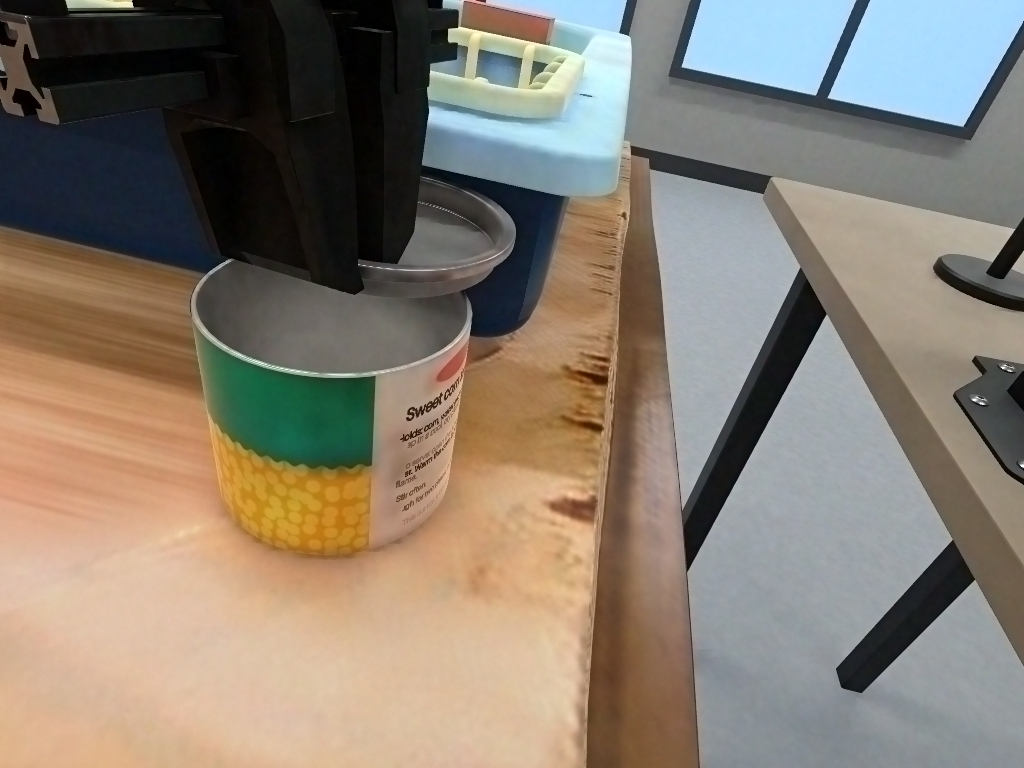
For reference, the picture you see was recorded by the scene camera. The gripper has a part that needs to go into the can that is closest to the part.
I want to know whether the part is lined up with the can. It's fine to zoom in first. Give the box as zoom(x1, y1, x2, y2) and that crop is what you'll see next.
zoom(120, 0, 750, 630)
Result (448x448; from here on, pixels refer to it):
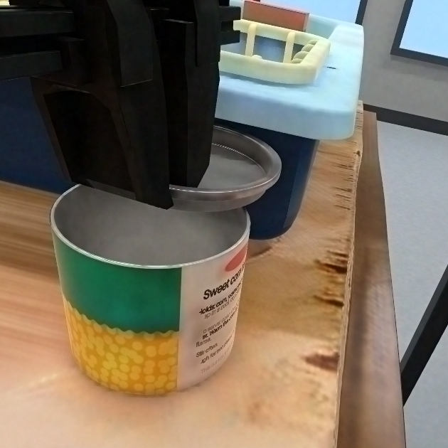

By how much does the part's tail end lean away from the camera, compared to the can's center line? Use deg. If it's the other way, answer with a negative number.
-1

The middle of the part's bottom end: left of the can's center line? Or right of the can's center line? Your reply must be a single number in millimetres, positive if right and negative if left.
11

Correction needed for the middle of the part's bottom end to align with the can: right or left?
Left

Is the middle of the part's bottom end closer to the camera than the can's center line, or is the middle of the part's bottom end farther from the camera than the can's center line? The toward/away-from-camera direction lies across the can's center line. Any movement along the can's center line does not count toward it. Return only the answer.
Farther

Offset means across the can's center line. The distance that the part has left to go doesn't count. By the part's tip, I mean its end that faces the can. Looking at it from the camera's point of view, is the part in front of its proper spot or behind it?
behind

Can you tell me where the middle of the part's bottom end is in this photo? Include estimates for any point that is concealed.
(191, 173)

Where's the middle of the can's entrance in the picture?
(156, 211)

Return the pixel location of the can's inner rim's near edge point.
(151, 265)

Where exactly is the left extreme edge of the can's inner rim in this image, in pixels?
(55, 205)

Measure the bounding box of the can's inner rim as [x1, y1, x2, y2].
[54, 172, 246, 264]

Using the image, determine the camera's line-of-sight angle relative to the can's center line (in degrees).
61

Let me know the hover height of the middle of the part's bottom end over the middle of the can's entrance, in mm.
5

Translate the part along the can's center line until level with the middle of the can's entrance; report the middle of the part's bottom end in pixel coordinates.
(190, 185)
